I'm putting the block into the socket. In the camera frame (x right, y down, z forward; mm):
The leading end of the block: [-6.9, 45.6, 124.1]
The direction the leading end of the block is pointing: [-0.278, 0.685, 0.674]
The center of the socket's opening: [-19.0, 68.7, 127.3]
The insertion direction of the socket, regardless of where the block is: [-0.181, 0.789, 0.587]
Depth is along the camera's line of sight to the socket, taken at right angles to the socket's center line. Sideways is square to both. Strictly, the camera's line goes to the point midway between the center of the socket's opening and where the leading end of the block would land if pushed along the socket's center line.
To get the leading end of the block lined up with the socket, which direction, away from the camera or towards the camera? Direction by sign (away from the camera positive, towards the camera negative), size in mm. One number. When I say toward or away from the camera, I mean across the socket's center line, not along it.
-12.3
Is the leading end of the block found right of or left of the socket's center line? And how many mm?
right, 6.6 mm
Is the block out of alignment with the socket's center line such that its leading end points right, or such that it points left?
left
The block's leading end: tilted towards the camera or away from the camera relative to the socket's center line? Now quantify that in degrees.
away, 7°
